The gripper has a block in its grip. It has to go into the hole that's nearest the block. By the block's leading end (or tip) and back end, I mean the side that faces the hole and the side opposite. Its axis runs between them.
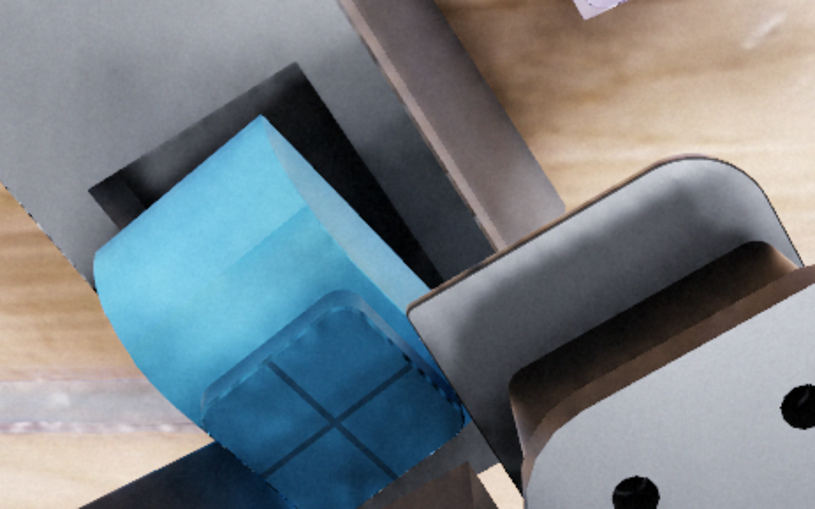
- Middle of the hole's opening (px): [290, 261]
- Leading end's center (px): [290, 293]
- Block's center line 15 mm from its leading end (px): [293, 348]
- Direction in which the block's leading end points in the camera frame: [-0.12, -0.42, 0.90]
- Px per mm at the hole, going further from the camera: 5.9
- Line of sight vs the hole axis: 27.7 deg
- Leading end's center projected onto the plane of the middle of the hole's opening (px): [289, 278]
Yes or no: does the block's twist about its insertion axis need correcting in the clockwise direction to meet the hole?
Yes
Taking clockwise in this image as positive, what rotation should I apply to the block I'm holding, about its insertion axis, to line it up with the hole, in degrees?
+8.4°
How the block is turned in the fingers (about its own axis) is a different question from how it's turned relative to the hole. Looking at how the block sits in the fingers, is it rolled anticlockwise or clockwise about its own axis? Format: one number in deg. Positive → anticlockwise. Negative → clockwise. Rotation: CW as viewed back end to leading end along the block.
8.4
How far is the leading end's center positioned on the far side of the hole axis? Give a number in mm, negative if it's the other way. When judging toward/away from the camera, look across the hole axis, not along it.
3.0
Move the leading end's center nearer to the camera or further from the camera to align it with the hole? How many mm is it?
3.0 mm nearer
